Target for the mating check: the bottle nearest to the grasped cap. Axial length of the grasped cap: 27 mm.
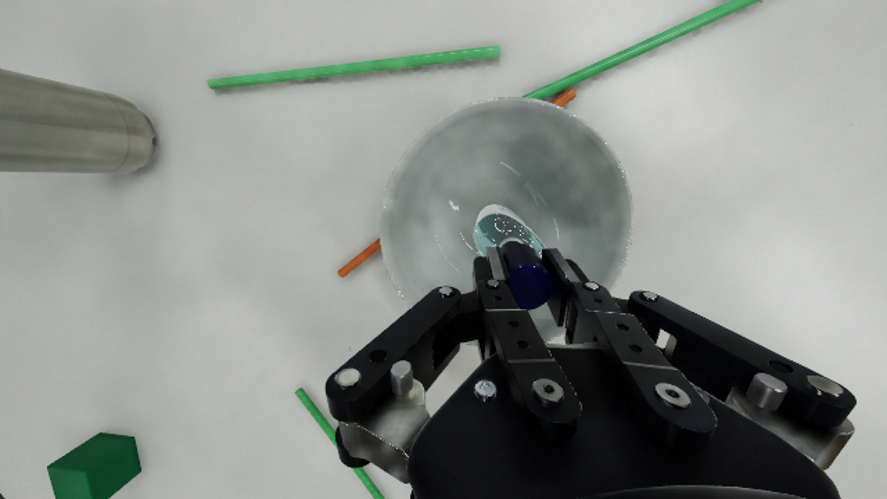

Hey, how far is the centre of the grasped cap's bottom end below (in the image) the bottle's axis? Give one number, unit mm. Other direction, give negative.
4.1
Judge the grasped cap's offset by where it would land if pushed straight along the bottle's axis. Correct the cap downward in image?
No
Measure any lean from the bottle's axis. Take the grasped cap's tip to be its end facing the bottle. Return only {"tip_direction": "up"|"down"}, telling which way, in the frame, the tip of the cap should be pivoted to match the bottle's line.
{"tip_direction": "down"}
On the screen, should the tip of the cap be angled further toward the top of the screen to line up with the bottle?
No
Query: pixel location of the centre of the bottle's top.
(511, 250)
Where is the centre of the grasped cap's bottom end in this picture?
(516, 263)
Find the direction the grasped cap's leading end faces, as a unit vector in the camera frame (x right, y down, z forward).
[0.03, -0.40, 0.92]
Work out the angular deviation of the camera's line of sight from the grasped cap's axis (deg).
28 degrees
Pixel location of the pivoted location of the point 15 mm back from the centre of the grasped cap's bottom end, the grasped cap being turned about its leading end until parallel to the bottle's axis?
(519, 270)
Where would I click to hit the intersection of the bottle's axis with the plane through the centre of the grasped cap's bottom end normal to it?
(513, 255)
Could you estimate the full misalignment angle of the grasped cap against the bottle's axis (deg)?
14 degrees
